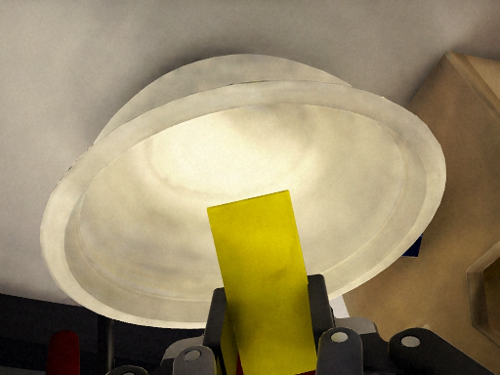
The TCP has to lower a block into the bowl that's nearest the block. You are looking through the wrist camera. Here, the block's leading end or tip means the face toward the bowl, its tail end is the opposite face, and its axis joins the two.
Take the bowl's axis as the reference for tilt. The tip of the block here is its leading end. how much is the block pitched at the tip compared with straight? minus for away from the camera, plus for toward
-25.0°
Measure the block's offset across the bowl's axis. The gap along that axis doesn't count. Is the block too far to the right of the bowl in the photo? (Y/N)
Y
